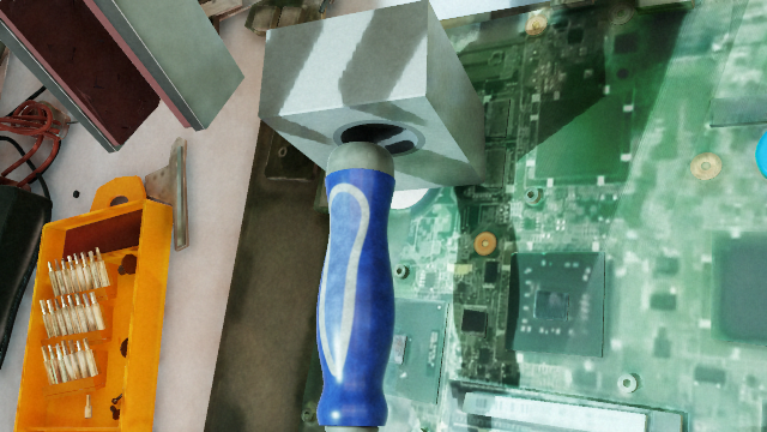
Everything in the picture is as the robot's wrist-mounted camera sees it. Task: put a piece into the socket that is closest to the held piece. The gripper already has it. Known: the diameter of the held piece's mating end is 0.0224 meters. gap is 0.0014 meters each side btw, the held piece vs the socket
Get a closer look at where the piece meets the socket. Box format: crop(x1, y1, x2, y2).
crop(220, 62, 590, 432)
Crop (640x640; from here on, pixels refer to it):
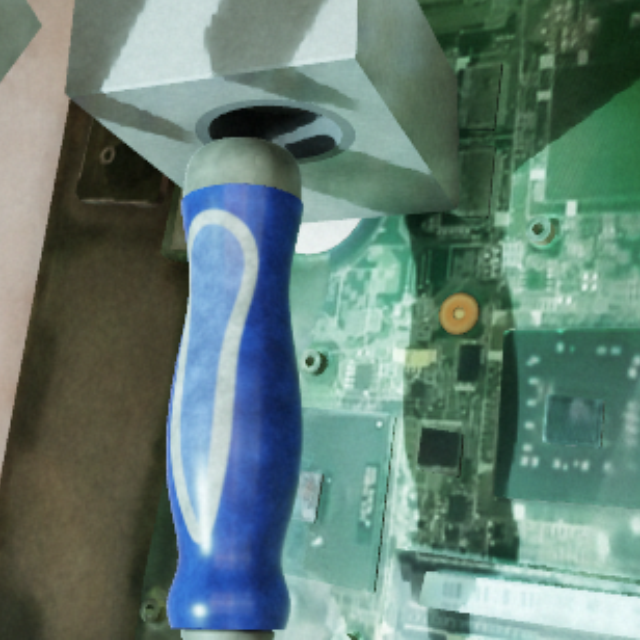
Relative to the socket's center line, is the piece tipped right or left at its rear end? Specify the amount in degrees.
Right, 1.1°
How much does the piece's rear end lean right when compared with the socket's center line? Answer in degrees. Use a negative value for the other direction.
+1.1
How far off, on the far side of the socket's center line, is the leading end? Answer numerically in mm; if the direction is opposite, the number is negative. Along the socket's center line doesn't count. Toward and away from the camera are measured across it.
+5
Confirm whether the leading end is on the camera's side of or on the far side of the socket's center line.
Far side
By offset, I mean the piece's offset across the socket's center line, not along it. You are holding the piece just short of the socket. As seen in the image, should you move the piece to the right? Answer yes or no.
Yes
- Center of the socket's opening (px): x=275, y=134
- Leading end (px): x=244, y=146
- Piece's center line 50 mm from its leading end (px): x=236, y=402
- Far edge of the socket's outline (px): x=273, y=159
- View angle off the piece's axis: 66.7°
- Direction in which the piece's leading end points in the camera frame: [0.02, -0.95, 0.30]
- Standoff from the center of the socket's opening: 1 mm
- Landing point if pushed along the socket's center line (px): x=244, y=142
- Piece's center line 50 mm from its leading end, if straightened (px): x=230, y=403
